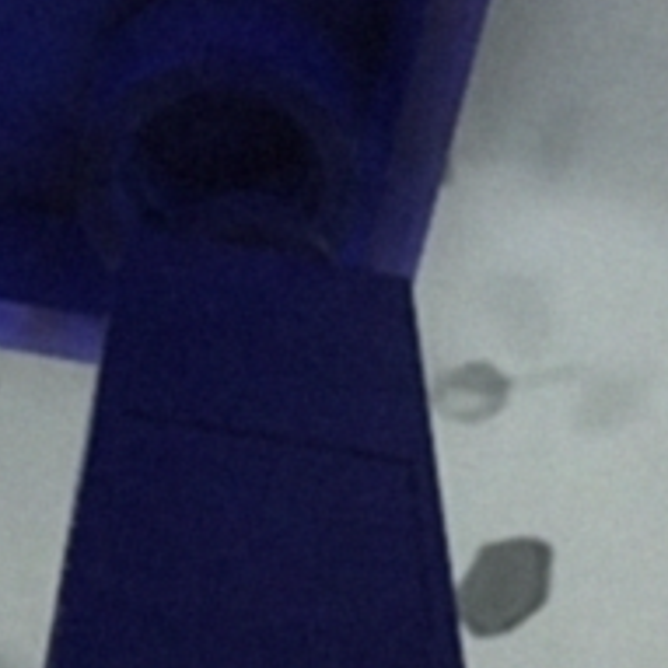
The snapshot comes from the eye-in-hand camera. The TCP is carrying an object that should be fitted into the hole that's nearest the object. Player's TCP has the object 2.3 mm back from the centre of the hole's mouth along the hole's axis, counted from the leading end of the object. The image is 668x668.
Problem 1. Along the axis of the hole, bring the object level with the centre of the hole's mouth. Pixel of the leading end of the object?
(243, 262)

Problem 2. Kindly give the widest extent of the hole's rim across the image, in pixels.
220 px

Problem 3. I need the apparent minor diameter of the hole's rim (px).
198 px

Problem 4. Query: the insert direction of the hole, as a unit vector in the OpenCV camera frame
[-0.04, -0.47, 0.88]

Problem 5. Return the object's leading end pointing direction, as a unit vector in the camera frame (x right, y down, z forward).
[-0.04, -0.46, 0.89]

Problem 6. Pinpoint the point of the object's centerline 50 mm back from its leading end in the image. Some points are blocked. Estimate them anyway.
(235, 501)

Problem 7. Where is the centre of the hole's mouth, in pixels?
(218, 192)

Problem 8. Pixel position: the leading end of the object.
(243, 271)

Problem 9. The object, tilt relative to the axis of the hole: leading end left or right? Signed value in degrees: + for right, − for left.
+0.3

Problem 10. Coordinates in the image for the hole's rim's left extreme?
(107, 188)

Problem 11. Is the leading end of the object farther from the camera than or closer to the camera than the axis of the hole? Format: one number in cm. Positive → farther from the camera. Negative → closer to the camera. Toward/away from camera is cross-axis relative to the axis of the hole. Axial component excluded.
+0.88

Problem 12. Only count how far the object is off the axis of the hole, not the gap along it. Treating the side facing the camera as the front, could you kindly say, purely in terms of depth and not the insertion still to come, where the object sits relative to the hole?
Behind it

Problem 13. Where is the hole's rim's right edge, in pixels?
(327, 197)

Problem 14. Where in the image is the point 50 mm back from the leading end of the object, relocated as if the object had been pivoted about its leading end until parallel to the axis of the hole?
(238, 508)

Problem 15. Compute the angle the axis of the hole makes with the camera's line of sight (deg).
24.3°

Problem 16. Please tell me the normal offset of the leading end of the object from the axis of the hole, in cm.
0.93 cm
